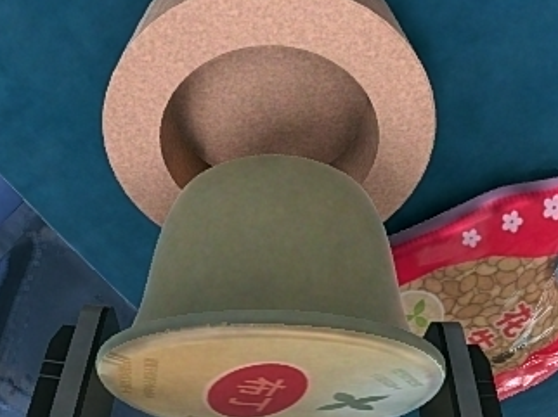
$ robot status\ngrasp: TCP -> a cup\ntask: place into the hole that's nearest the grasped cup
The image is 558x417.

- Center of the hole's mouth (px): x=269, y=146
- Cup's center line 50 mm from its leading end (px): x=270, y=397
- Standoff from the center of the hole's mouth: 19.1 mm
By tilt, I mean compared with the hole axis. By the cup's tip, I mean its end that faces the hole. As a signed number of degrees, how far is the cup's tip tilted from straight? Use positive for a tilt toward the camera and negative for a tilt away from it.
+10.1°
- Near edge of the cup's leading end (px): x=272, y=150
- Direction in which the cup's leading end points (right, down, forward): [0.03, -0.77, 0.64]
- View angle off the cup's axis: 53.2°
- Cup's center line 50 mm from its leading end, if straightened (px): x=277, y=381
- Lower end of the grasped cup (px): x=274, y=218
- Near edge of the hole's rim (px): x=267, y=45
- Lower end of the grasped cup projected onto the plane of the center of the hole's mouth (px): x=273, y=175
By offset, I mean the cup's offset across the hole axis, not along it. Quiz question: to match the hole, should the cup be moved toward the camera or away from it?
Toward it
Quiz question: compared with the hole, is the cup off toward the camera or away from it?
Away from it
